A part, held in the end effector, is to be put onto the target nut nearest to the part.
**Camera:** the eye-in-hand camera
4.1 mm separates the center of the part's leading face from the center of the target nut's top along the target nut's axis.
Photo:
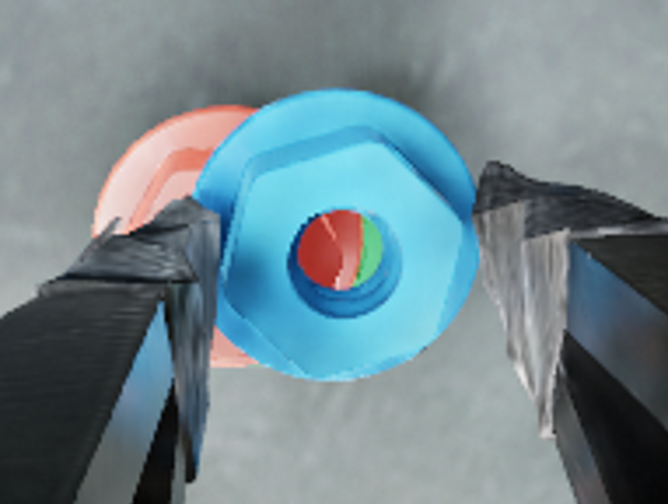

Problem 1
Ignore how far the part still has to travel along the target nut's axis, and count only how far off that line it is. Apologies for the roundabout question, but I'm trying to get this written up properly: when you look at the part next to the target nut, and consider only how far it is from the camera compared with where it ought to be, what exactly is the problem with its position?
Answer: It's too close to the camera
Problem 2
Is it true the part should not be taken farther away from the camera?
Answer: No
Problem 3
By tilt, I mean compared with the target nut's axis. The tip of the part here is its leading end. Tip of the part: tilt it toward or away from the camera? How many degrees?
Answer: Toward, 4°
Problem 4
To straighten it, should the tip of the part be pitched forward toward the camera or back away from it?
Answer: The tip should be pitched forward toward the camera.
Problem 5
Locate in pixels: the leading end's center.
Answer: (334, 235)
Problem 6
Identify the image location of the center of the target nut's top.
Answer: (232, 266)
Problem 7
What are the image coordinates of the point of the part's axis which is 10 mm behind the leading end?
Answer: (342, 256)
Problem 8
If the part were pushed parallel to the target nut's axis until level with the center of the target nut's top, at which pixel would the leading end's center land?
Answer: (330, 226)
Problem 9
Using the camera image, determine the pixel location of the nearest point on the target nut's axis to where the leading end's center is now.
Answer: (234, 277)
